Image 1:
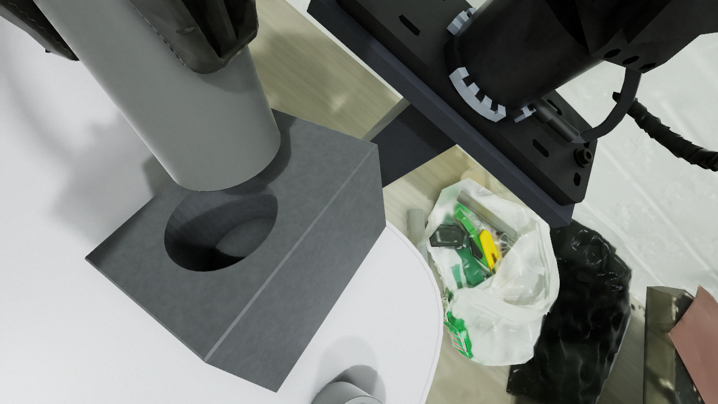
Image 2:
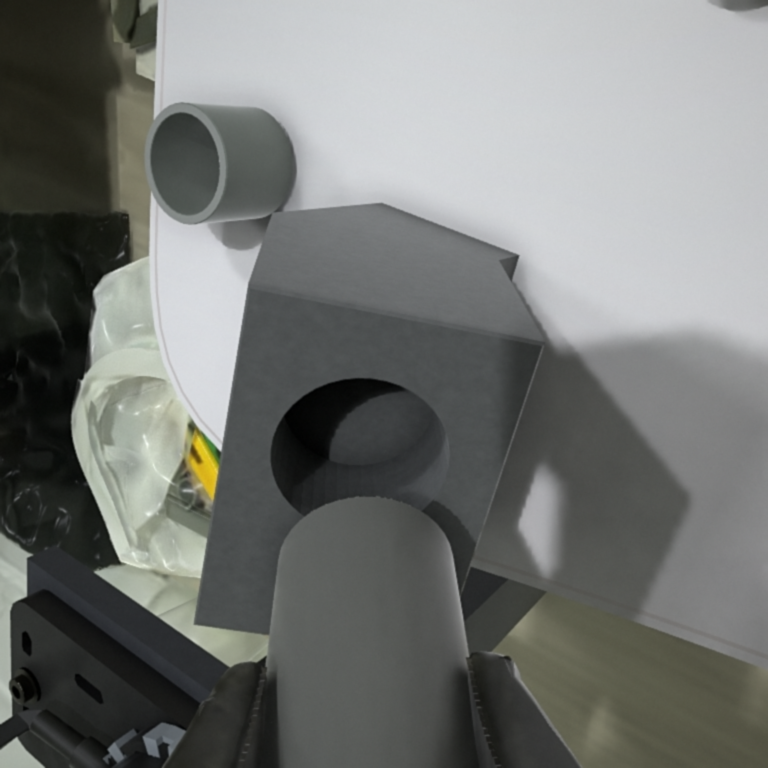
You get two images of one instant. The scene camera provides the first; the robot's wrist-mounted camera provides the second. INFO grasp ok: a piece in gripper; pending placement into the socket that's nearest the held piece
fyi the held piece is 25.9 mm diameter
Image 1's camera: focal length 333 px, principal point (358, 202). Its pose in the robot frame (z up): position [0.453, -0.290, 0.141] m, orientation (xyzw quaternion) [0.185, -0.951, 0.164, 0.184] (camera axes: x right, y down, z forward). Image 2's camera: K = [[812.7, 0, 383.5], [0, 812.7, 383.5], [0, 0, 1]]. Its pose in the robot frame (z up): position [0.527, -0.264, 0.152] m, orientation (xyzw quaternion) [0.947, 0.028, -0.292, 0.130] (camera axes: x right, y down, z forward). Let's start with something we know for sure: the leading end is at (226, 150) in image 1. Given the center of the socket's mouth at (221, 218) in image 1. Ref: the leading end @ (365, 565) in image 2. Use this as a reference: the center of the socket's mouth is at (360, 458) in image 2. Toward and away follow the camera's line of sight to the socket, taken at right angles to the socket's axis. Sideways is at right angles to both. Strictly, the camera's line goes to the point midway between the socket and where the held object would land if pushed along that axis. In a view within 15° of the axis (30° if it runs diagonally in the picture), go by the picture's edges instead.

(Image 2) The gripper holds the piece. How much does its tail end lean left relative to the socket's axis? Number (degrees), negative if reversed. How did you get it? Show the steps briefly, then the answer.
Leading end at (365, 565)
30 mm back along its center line: (369, 737)
If it were straight, that would be at (371, 729)
The difference has a component of 1.7 px left
At about 8.6 px/mm, that's 1.7 / 8.6 = 0.2 mm
Its tail end leans asin(0.2 / 30) = 0° that way
Answer: 0

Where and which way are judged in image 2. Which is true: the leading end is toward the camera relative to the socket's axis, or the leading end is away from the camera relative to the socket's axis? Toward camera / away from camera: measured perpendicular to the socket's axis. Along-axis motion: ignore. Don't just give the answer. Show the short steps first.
Image 2: leading end at (365, 565), socket at (360, 458)
Image 1: leading end at (226, 150), socket at (221, 218)
Let g be the gap along the axis, d the offset away from image 2's camera, and s the offset to the right in image 2
s ≈ 0.4 mm
In image 2 it looks 15.9 mm out along the axis: 0.51 g + 0.86 d = 15.9
In image 1 it looks 10.3 mm across the axis (right is positive): 0.88 d - 0.48 s = 10.3
Solving: g = 11.1 mm, d = 11.9 mm
Answer: away

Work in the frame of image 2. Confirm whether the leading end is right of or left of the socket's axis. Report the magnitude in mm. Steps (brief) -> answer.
Leading end at (365, 565), socket at (360, 458)
Gap along the axis ≈ 11.0 mm
Pushed straight in, it lands at (364, 522)
Its miss has a component of 2.3 px right
Scale that way ≈ 6.32 px/mm
Offset = 2.3 / 6.32 = 0.4 mm
Answer: right, 0.4 mm

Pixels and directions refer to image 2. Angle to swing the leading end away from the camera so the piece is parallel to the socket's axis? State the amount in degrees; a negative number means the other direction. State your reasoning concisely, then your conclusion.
If it were straight, the piece would be seen about 38° from end-on
It's seen about 41° from end-on
Its tail end leans 41 - 38 = 3° away from the camera, so its leading end points toward the camera
Answer: 3
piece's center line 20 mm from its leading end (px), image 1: (183, 71)
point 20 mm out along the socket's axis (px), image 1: (174, 160)
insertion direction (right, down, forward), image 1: [0.12, 0.59, 0.80]
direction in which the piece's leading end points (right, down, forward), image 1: [0.10, 0.63, 0.77]
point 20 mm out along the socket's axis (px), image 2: (362, 536)
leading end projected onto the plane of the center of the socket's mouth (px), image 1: (245, 180)

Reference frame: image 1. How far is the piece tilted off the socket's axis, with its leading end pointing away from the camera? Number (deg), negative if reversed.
-1

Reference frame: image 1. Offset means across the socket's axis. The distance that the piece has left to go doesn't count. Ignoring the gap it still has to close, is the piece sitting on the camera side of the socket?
No

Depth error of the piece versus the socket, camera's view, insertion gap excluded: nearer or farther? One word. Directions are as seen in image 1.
farther
